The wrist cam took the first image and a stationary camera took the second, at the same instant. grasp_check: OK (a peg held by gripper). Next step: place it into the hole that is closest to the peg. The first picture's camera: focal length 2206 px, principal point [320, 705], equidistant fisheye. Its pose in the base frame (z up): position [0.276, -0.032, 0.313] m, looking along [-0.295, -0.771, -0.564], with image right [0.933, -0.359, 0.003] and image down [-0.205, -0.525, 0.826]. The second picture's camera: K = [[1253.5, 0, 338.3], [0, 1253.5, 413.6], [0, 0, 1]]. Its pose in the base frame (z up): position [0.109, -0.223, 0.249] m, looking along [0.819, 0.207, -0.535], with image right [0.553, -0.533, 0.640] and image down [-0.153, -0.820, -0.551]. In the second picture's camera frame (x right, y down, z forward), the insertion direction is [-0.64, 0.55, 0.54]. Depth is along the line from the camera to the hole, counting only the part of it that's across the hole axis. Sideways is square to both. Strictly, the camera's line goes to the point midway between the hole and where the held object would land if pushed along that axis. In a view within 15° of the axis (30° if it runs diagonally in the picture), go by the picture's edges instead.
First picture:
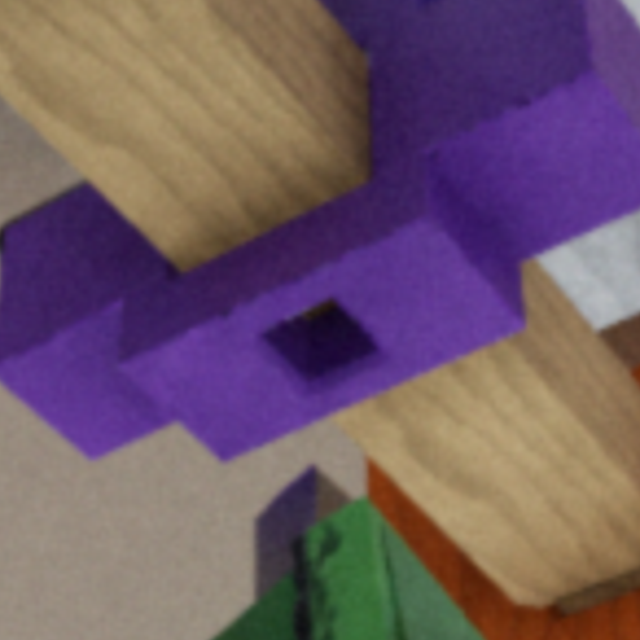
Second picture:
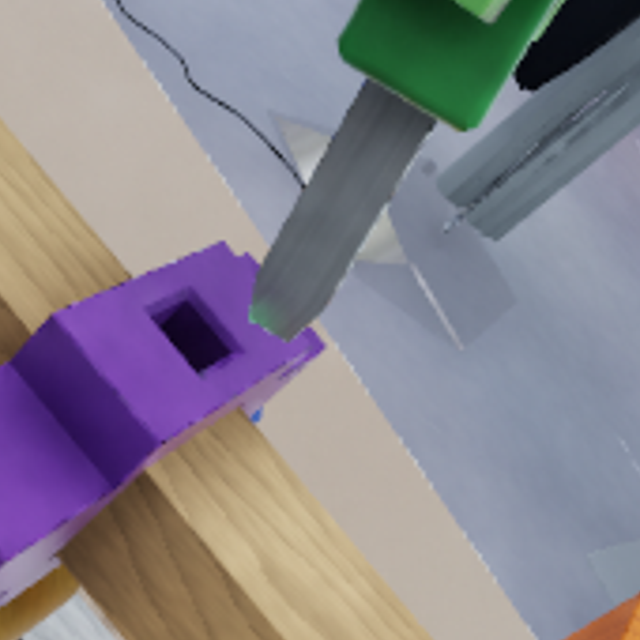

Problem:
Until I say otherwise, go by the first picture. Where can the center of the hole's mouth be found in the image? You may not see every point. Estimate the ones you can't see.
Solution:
[319, 348]

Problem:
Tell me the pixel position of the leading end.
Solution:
[312, 495]

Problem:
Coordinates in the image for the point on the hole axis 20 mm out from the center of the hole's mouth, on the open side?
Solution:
[320, 507]

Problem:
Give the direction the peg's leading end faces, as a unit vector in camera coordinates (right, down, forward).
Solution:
[-0.02, -0.56, 0.83]

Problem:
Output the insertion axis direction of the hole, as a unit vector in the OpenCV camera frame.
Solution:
[0.00, -0.83, 0.56]

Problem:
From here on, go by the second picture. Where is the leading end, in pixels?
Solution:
[272, 326]

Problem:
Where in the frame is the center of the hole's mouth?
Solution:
[195, 331]

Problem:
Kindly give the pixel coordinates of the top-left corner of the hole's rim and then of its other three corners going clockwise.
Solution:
[148, 311], [191, 290], [241, 350], [200, 374]

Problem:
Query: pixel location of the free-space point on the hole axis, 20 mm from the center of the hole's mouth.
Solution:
[303, 222]

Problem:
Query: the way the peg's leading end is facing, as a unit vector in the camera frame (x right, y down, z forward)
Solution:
[-0.50, 0.81, 0.31]

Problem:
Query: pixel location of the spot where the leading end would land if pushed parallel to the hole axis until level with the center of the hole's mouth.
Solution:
[208, 388]

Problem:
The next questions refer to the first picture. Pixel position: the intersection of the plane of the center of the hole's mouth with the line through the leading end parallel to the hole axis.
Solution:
[312, 405]

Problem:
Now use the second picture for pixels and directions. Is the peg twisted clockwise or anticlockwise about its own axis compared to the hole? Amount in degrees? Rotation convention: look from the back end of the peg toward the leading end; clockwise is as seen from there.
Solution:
Anticlockwise, 11 deg

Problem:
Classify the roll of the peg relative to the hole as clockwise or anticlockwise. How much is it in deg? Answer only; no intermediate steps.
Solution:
Anticlockwise, 11 deg

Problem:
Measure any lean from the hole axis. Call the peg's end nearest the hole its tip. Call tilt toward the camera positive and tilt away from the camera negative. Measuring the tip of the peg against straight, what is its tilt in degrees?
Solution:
+16°

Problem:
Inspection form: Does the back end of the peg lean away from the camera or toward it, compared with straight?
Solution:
The back end leans 16° away from the camera.

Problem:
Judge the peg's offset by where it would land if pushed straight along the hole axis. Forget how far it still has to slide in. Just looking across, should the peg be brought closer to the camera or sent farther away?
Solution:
farther away

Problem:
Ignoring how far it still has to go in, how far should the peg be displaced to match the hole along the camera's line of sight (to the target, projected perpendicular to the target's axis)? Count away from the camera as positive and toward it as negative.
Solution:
+6.1 mm

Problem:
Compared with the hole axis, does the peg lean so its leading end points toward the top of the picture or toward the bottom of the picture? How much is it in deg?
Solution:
Down, 15 deg

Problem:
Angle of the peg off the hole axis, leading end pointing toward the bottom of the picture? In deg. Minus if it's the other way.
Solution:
15

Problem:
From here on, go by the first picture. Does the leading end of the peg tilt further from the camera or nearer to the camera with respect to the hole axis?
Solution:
Further

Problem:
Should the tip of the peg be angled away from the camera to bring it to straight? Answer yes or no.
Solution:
no

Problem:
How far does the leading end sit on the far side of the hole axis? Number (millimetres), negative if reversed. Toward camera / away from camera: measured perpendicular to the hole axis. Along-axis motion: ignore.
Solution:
8.3

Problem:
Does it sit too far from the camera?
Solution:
Yes.
